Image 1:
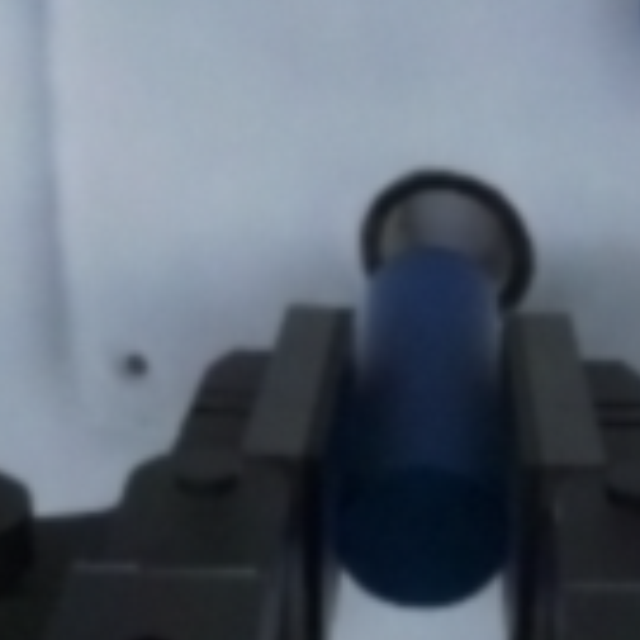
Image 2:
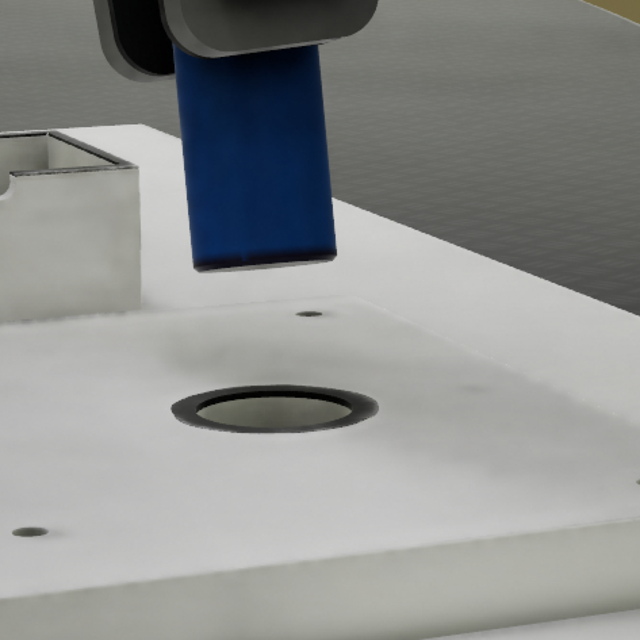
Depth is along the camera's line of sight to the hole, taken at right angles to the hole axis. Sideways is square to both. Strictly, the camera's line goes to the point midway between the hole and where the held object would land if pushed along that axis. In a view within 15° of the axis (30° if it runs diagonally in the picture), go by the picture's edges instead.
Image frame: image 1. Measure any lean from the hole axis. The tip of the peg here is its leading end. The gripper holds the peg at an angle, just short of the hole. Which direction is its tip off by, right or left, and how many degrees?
Left, 12 degrees
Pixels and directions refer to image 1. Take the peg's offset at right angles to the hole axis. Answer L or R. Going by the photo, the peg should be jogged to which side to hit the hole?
L
